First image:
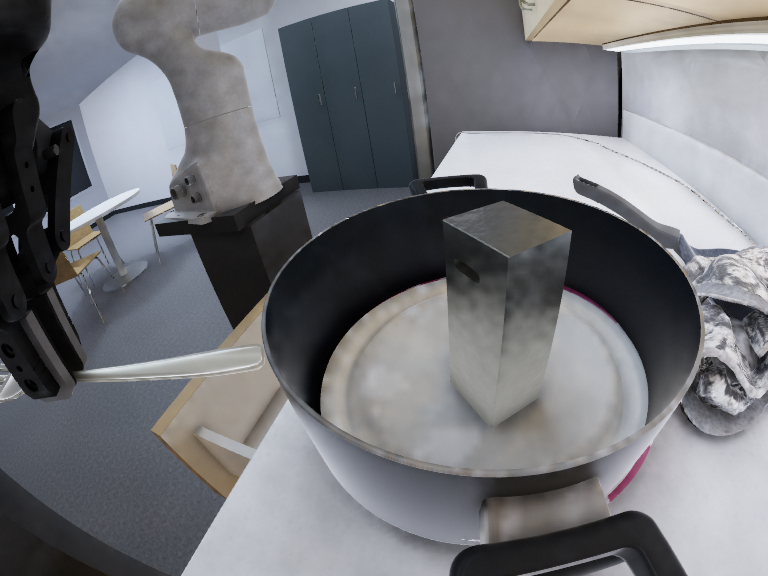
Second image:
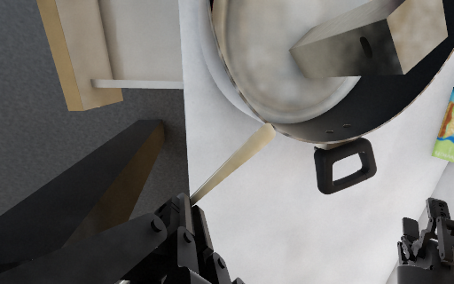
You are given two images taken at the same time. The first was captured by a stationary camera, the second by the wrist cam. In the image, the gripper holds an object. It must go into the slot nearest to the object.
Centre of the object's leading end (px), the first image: (263, 354)
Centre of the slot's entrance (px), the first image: (466, 270)
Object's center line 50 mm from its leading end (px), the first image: (142, 371)
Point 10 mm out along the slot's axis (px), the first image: (446, 278)
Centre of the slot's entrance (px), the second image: (366, 47)
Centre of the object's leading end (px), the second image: (272, 128)
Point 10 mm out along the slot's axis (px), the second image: (355, 57)
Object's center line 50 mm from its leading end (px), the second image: (225, 171)
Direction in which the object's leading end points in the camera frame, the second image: [0.74, -0.65, 0.13]
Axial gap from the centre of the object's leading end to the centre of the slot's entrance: 87.7 mm
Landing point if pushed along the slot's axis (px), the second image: (361, 46)
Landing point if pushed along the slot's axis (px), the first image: (463, 274)
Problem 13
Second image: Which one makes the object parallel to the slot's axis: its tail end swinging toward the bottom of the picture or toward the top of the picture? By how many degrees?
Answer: 0°
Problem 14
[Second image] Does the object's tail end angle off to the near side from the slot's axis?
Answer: Yes
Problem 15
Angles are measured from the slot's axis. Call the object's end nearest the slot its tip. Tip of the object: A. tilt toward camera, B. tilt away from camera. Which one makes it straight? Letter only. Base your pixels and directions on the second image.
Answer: A
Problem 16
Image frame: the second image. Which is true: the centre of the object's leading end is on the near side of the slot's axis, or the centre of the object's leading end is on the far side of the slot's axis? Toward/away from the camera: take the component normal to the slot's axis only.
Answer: Far side
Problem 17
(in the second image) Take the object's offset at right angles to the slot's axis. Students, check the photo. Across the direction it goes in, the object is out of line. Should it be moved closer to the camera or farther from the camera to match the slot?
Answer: Closer
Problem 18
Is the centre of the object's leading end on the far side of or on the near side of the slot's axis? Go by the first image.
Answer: Far side
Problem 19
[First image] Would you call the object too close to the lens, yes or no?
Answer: No
